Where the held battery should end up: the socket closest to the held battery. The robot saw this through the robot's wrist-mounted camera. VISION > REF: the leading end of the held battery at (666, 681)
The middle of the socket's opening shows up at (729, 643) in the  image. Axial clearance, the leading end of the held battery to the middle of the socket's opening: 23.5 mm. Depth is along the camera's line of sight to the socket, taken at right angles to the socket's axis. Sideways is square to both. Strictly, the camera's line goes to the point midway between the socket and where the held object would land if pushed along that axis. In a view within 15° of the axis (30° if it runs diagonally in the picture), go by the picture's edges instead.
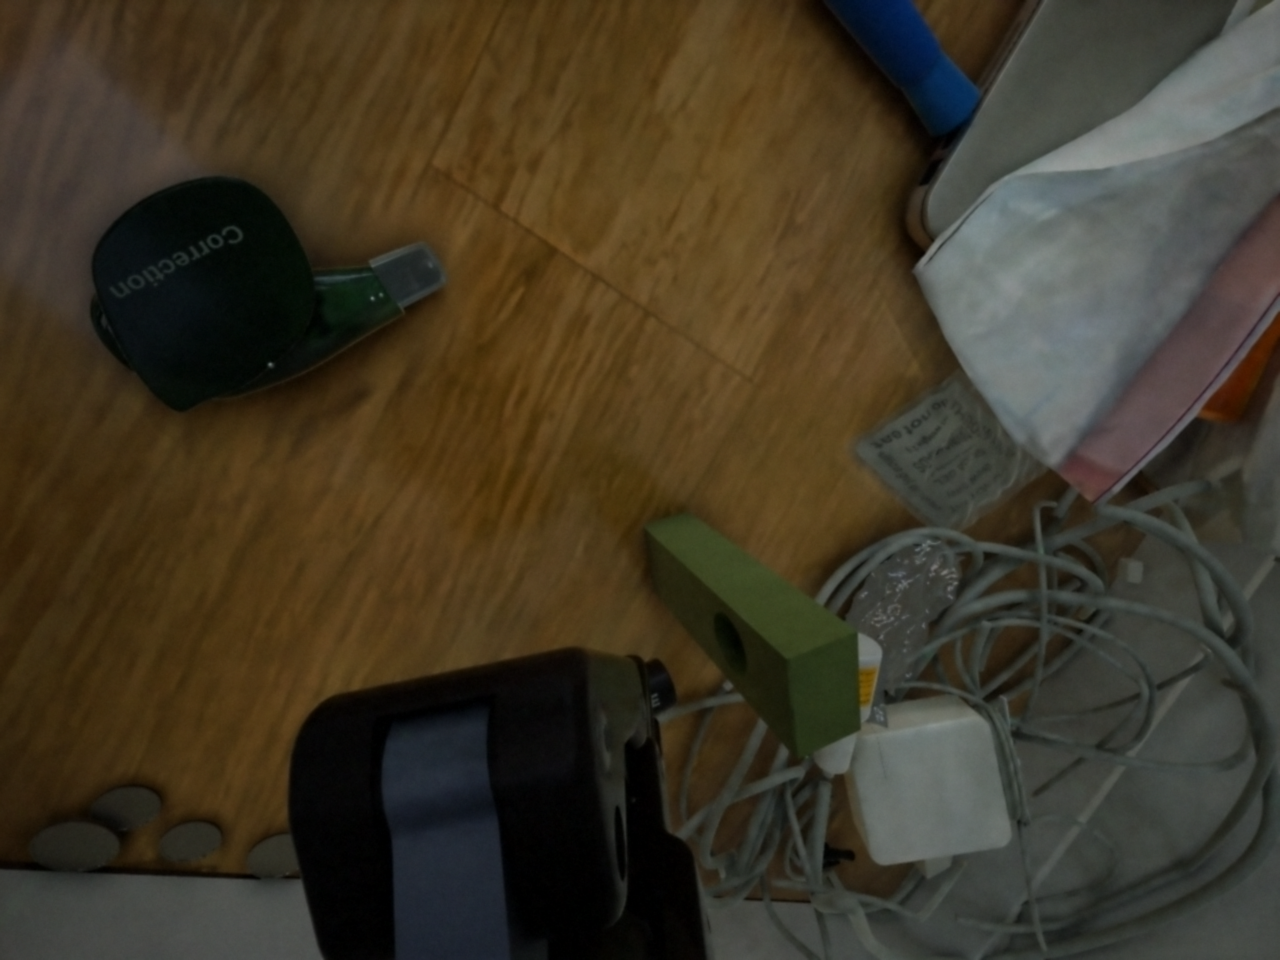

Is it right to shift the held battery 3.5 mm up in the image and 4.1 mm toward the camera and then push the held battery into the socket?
Not yet. That move goes the wrong way. Swing the held battery's rear end 3° up in the image, pivoting on its leading end. Shift the held battery 3.5 mm up in the image and 4.1 mm away from the camera. Then slide it straight in.
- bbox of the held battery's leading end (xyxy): [654, 656, 678, 706]
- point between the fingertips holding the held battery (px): (611, 700)
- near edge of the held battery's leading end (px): (672, 679)
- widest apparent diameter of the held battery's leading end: 53 px
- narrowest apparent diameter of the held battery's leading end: 13 px
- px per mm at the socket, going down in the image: 3.5
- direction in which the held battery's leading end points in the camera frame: [0.90, -0.29, 0.33]
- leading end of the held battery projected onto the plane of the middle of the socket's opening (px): (738, 653)
